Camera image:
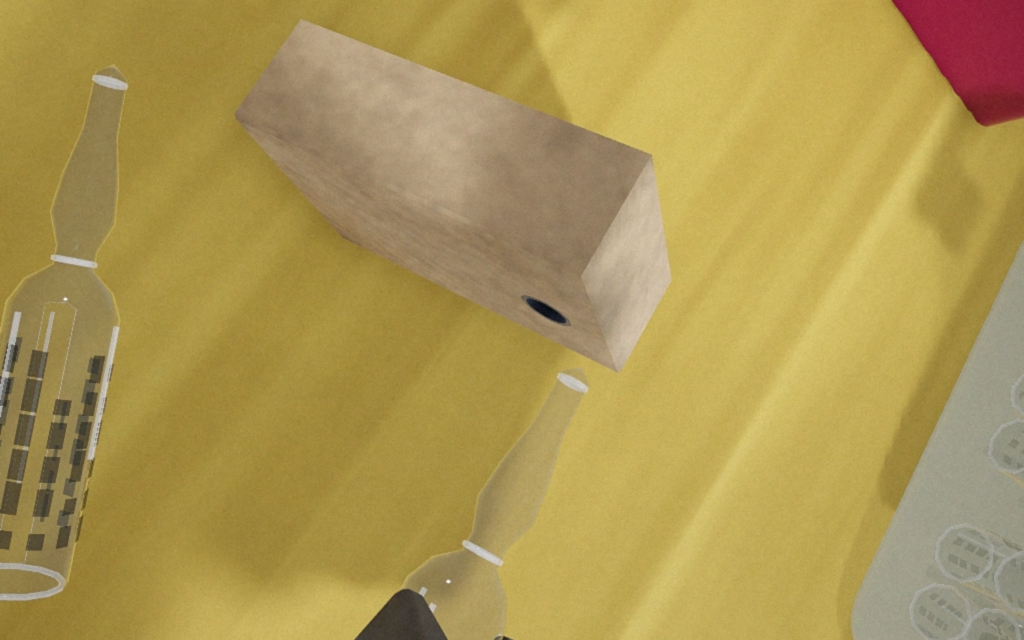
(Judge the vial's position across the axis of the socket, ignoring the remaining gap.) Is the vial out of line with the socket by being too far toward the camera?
No
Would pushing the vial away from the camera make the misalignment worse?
Yes
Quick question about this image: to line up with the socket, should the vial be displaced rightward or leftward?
It should be displaced leftward.
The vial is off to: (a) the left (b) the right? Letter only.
b
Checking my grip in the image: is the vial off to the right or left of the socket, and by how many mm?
Right, 9.0 mm
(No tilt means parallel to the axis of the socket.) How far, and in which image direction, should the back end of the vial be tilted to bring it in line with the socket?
2° to the left
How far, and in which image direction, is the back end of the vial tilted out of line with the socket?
2° to the right
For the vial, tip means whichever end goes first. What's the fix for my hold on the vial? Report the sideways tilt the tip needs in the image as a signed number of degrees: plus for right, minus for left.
2°
